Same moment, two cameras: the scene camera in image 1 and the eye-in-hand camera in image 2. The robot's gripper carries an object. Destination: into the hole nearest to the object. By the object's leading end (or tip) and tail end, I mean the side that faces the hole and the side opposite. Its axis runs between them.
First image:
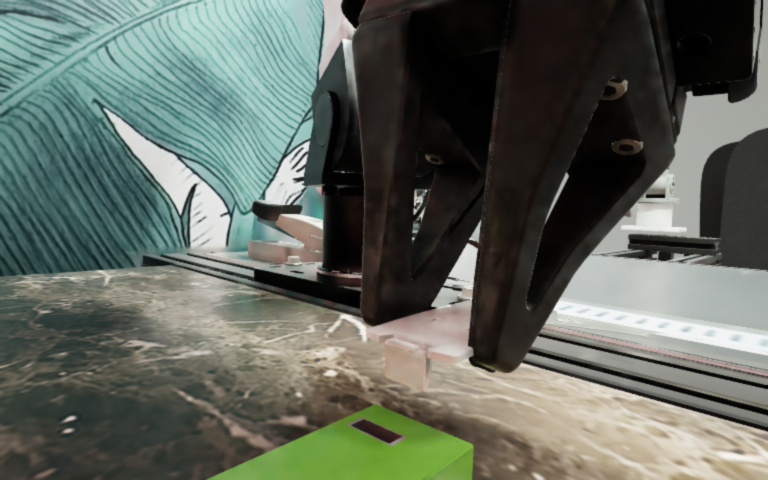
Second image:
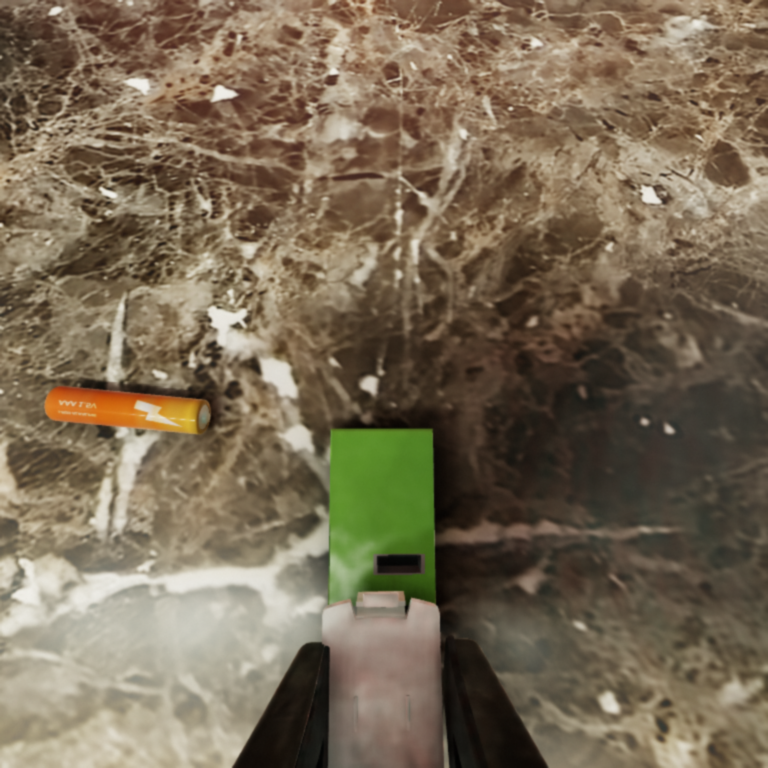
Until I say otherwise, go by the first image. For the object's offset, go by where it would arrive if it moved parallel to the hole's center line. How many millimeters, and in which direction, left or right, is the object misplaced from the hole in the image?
6 mm, right
